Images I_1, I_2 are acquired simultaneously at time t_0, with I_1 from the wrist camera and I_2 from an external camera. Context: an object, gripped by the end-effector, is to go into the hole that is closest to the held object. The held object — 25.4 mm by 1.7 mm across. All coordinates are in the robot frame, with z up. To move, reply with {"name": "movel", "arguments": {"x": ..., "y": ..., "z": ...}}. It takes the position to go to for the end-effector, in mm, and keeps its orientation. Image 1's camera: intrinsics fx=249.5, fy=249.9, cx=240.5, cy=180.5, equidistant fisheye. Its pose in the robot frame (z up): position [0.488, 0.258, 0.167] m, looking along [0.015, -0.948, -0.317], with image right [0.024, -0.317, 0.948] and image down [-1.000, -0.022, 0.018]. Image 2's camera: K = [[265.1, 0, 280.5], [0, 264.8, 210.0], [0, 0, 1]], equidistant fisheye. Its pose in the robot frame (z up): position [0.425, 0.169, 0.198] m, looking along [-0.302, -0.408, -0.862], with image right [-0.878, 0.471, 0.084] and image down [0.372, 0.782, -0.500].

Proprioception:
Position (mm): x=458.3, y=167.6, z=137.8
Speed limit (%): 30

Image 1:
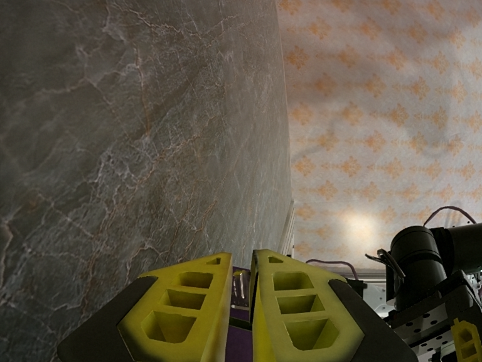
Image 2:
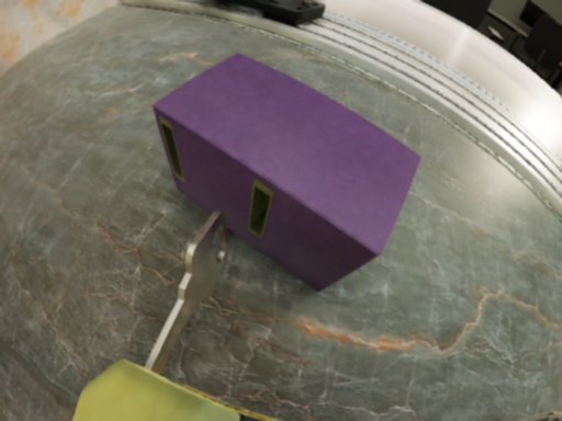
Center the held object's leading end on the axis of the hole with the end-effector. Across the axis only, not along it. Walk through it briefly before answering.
Now at x=458.3, y=167.6, z=137.8
Move by x=-1.2, y=2.3, z=-6.2
x: 458.3 - 1.2 = 457.1
y: 167.6 + 2.3 = 169.9
z: 137.8 - 6.2 = 131.6
Final answer: {"name": "movel", "arguments": {"x": 457.1, "y": 169.9, "z": 131.6}}
